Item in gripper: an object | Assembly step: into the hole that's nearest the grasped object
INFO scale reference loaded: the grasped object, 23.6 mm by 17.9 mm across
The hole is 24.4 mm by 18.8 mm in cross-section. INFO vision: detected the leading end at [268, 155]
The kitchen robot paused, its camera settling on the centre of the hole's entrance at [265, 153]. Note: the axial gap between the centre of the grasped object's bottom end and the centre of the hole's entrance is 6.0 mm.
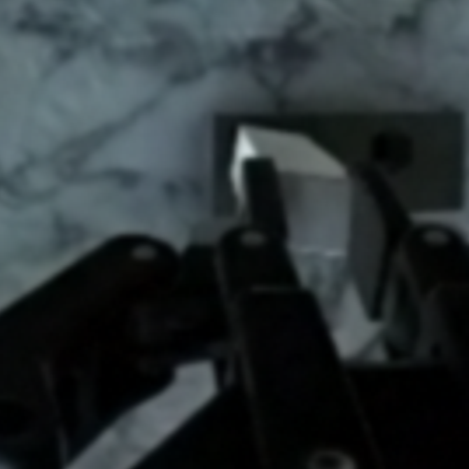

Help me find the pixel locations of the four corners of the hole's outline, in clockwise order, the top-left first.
[231, 127], [298, 126], [298, 178], [231, 180]
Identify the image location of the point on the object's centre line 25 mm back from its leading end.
[275, 166]
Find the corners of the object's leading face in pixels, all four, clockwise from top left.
[239, 124], [305, 135], [296, 185], [230, 175]
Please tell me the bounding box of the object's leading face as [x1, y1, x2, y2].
[230, 124, 305, 185]
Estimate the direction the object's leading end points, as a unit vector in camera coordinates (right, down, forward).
[0.04, -0.01, 1.00]
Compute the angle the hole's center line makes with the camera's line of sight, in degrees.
12°
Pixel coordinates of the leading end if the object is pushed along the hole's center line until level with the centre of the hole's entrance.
[264, 154]
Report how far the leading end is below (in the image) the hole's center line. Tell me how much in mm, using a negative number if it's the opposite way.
0.4
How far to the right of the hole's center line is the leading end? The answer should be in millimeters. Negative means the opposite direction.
-0.1
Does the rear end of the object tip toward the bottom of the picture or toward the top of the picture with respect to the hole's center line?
down
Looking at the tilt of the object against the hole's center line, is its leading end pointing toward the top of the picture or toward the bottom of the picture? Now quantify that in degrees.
up, 5°
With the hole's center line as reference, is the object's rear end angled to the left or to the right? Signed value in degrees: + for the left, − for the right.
6
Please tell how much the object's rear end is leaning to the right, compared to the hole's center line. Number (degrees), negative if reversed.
-6
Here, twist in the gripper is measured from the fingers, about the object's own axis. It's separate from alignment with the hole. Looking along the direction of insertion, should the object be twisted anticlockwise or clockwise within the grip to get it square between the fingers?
anticlockwise
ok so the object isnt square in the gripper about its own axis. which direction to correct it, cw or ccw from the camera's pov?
ccw
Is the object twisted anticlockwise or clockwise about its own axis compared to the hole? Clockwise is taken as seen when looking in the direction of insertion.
clockwise
